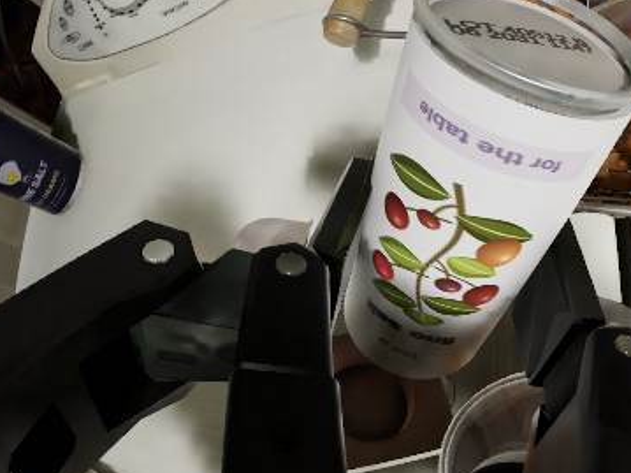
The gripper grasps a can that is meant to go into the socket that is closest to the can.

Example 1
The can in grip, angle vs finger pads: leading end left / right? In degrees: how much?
0 deg
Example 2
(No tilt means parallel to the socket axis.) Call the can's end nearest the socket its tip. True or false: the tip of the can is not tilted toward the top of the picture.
True
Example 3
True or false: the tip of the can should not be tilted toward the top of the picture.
False
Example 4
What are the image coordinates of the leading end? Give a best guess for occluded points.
[415, 313]
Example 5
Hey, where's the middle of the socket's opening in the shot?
[369, 397]
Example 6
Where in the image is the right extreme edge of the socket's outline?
[414, 401]
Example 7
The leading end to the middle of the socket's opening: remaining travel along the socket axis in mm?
Can't tell exactly from nearly end-on: about 97 to 121 mm. A side view would help.
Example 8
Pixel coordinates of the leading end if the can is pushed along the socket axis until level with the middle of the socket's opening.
[370, 396]
